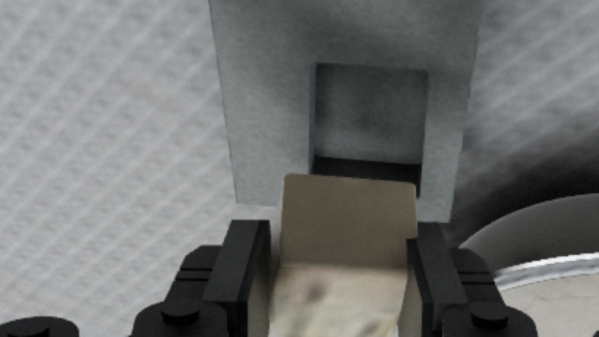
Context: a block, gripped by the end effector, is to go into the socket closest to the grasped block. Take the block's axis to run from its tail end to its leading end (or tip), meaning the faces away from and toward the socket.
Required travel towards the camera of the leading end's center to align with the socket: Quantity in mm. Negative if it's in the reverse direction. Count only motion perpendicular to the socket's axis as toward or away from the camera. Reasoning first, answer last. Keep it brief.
Leading end at (334,230), socket at (365,135)
Gap along the axis ≈ 28.0 mm
Pushed straight in, it lands at (348,124)
Its miss has a component of 8.2 px towards the camera
Scale that way ≈ 3.03 px/mm
Offset = 8.2 / 3.03 = 2.7 mm
Answer: -2.7
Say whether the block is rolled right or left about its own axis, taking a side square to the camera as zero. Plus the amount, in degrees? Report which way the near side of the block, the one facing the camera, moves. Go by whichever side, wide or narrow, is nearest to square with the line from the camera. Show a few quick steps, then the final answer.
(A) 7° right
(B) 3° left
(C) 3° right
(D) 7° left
Across its leading end, its midline runs from (268,225) to (398,235)
Square to the camera, that would run from (268,229) to (399,232)
So it's rolled about 7° right
Answer: A
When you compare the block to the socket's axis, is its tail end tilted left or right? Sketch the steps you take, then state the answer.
Leading end at (334,230)
10 mm back along its center line: (333,278)
If it were straight, that would be at (328,274)
The difference has a component of 5.4 px right
At about 5.33 px/mm, that's 5.4 / 5.33 = 1.0 mm
Its tail end leans asin(1.0 / 10) = 6° that way, so its leading end points left
Answer: right
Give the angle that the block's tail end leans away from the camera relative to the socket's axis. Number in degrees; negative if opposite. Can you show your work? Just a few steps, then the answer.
Leading end at (334,230)
10 mm back along its center line: (333,278)
If it were straight, that would be at (328,274)
The difference has a component of 3.7 px away from the camera
At about 2.88 px/mm, that's 3.7 / 2.88 = 1.3 mm
Its tail end leans asin(1.3 / 10) = 7° that way, so its leading end points towards the camera
Answer: 7
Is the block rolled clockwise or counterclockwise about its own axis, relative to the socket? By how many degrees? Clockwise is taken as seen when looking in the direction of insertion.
clockwise, 8°
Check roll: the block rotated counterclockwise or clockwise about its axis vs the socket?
clockwise
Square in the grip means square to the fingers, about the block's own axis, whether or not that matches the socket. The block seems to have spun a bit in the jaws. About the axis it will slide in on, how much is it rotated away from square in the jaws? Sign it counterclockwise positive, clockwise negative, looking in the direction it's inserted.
-7°
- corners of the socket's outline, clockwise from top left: (303,60), (433,70), (419,200), (308,190)
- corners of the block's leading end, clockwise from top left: (277,169), (421,181), (379,280), (261,271)
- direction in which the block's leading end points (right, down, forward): [0.02, -0.80, 0.60]
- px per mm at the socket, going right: 4.5
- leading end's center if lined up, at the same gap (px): (353,241)
